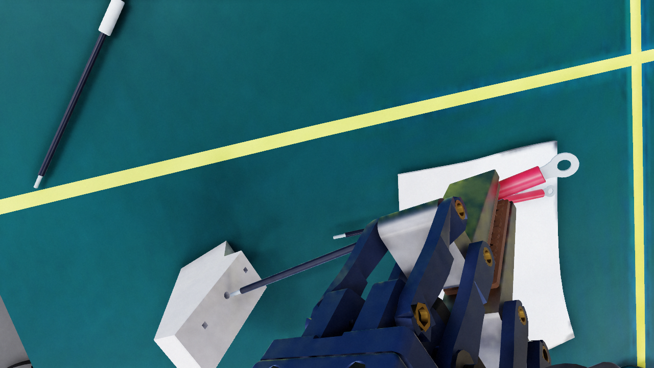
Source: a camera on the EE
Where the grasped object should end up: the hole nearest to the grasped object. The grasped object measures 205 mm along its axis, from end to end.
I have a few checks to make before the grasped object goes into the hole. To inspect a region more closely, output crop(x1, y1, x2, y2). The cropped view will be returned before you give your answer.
crop(180, 240, 280, 340)
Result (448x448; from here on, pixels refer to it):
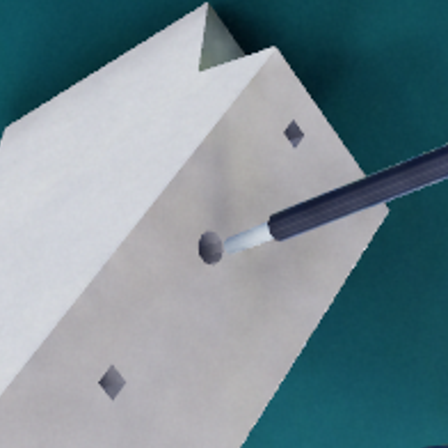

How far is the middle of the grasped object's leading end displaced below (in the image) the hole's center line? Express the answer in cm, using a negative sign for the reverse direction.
0.0

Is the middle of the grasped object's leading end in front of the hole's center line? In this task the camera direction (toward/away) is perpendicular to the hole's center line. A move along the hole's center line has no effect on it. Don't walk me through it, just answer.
no

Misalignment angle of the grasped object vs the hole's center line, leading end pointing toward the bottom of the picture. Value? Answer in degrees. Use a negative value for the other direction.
4

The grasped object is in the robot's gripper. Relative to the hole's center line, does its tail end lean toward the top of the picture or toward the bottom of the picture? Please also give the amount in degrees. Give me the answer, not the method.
4° up

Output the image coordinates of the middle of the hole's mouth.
(210,248)

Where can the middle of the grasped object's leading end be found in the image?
(229,246)

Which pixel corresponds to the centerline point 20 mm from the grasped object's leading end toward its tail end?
(329,207)

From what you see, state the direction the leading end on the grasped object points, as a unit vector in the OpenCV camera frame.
[-0.80, 0.39, 0.46]

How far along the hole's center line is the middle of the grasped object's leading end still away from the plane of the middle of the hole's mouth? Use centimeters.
0.2 cm

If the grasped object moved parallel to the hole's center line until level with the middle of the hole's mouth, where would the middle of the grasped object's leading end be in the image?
(219,249)
